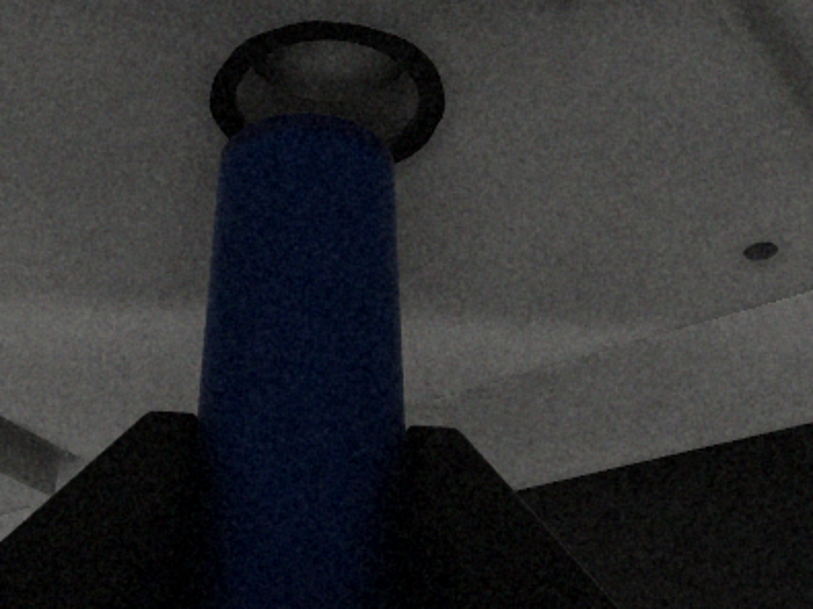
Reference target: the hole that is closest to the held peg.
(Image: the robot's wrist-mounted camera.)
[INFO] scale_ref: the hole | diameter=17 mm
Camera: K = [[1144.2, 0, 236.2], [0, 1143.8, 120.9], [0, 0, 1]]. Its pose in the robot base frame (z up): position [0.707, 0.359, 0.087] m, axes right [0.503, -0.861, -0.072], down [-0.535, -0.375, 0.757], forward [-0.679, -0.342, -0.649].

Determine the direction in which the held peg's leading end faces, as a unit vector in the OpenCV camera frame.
[0.06, -0.76, 0.64]
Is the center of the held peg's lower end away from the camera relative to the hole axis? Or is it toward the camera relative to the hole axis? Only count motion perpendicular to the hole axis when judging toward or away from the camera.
away
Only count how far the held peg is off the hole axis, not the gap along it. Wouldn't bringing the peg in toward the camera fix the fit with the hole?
Yes
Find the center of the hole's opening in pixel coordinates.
[326, 104]
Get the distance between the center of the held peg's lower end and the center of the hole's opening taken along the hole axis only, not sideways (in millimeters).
6.0 mm
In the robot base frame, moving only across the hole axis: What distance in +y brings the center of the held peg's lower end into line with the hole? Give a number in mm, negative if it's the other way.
-0.5
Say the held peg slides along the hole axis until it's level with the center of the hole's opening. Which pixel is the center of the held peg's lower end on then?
[308, 115]
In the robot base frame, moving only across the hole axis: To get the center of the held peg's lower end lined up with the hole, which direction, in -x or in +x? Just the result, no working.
+x
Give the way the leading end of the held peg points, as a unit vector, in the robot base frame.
[0.00, 0.01, -1.00]
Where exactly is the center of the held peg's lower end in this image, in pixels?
[306, 165]
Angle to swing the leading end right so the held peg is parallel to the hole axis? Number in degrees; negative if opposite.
+1
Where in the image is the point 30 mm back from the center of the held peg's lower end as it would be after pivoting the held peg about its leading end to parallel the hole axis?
[293, 480]
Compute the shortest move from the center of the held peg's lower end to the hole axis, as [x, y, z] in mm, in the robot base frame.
[2.3, -0.5, 0.0]
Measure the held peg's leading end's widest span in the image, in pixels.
175 px
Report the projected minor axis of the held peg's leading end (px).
108 px
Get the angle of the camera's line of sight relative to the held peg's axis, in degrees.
52°
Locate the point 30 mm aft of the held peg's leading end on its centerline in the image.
[297, 482]
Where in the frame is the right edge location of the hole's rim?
[419, 107]
